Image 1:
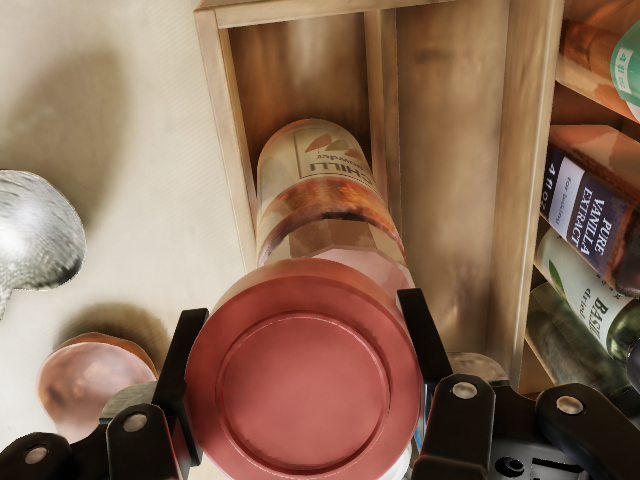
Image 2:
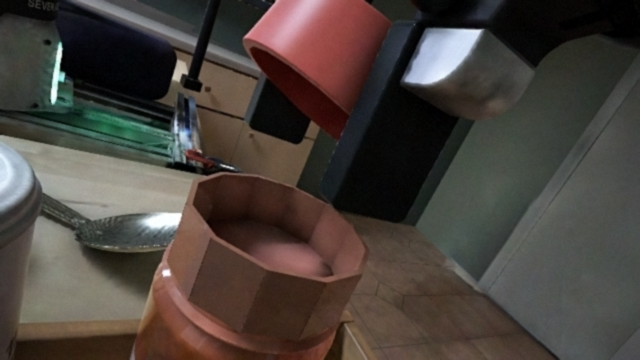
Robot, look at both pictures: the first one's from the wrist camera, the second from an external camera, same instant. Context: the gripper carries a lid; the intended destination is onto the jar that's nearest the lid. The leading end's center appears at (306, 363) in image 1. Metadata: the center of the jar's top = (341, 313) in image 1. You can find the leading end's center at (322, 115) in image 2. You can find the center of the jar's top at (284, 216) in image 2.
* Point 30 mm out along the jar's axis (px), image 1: (355, 382)
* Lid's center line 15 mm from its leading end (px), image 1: (303, 386)
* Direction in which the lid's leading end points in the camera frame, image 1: [0.01, -0.14, 0.99]
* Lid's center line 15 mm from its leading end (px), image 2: (357, 74)
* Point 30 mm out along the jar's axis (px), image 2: (330, 110)
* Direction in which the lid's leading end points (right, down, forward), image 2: [-0.64, 0.77, 0.01]
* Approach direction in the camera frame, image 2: [-0.39, 0.87, 0.29]
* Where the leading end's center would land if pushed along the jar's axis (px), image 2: (287, 197)
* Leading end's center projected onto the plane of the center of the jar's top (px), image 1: (299, 303)

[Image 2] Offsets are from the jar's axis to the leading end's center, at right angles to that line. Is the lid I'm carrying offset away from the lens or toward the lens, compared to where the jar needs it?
It's offset away from the lens.

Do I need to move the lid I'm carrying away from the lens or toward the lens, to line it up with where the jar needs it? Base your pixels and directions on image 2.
I need to move it toward the lens.

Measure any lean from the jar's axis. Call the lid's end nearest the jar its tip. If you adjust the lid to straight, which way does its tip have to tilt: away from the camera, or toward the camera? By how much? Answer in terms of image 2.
Away from the camera, 15 degrees

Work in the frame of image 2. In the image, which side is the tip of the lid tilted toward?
Left

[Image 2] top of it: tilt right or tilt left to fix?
left

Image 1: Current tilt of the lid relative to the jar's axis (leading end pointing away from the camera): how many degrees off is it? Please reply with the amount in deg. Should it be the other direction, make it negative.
+22
